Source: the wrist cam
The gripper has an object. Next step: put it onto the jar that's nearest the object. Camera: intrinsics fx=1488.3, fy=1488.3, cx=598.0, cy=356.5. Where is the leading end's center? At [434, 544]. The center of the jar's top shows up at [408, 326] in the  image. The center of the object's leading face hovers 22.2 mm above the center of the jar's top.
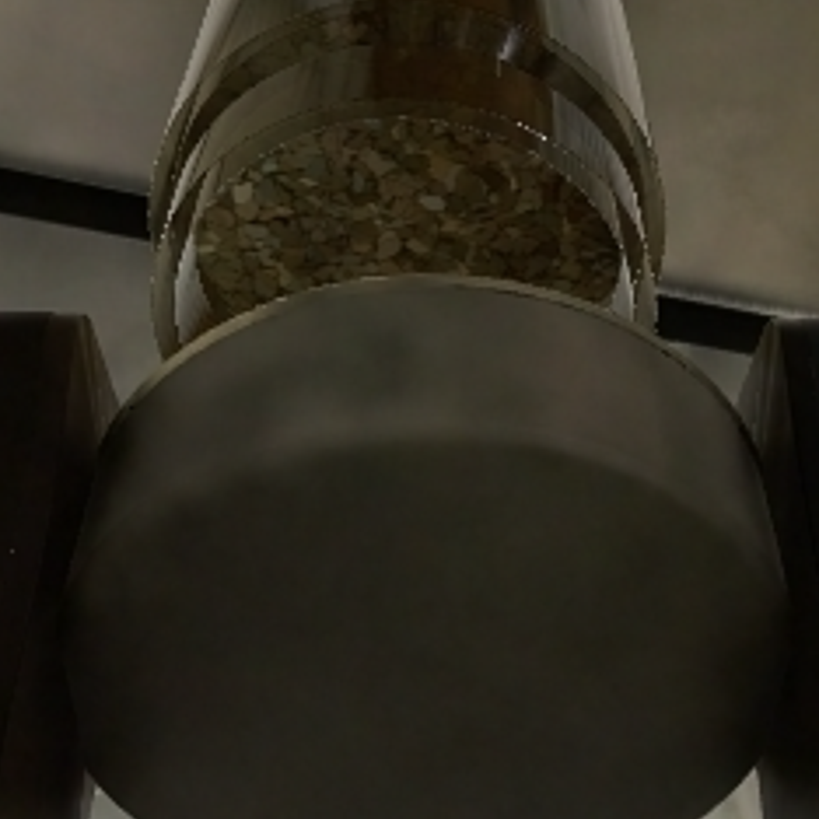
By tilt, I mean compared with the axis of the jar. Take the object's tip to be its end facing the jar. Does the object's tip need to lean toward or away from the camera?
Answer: It needs to lean away from the camera.

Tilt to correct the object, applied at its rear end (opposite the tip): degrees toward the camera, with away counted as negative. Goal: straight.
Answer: 3°

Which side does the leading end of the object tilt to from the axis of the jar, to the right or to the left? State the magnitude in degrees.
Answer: left, 1 degree

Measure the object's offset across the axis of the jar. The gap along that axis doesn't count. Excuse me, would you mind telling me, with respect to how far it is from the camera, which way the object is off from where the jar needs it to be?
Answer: Too far from the camera

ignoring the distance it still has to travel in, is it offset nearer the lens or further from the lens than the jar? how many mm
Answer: further from the lens, 2.3 mm
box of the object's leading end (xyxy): [85, 269, 767, 752]
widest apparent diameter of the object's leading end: 684 px
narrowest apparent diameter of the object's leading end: 481 px
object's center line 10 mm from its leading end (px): [433, 661]
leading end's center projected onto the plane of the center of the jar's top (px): [438, 351]
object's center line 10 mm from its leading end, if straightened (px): [432, 655]
